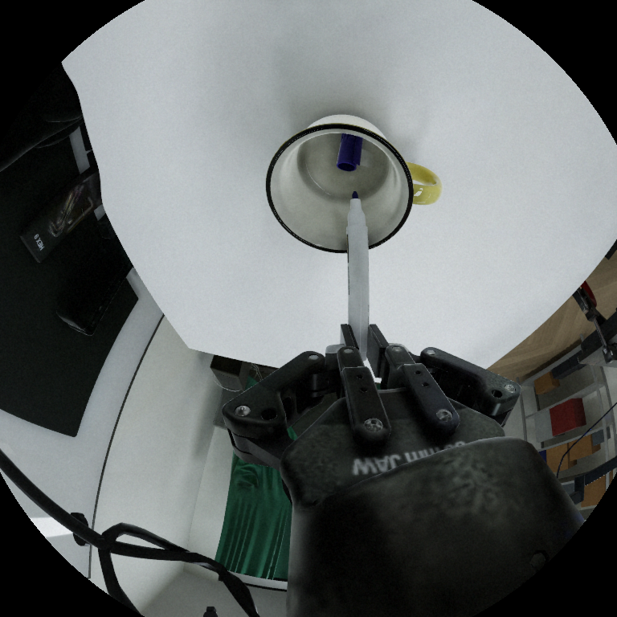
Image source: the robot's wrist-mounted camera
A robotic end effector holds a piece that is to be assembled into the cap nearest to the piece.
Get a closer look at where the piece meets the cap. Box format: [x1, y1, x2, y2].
[310, 150, 410, 250]
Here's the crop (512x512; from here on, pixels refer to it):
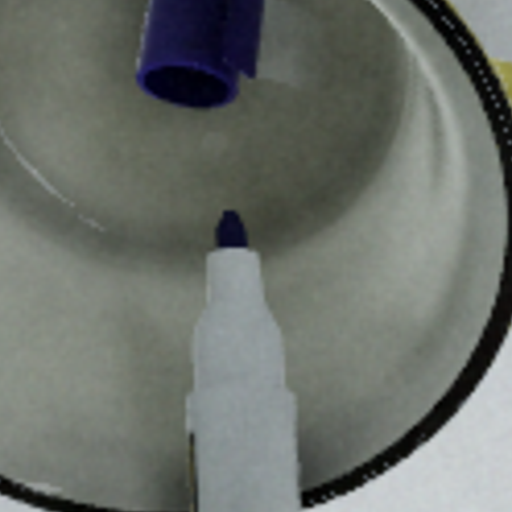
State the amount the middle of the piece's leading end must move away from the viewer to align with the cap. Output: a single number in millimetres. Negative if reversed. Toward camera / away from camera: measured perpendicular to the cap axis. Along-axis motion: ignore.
6
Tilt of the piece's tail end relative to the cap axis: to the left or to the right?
right
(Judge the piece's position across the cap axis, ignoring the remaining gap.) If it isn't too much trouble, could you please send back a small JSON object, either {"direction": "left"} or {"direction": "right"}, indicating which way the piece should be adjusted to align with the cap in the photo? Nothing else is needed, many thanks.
{"direction": "left"}
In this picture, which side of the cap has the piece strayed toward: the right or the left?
It has strayed toward the right.
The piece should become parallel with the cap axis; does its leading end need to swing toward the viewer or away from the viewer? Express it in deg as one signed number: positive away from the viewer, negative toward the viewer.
-3
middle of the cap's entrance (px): (186, 86)
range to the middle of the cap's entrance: 19.7 cm
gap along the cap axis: 22 mm
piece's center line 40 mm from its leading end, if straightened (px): (187, 475)
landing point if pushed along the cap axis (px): (248, 80)
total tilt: 11°
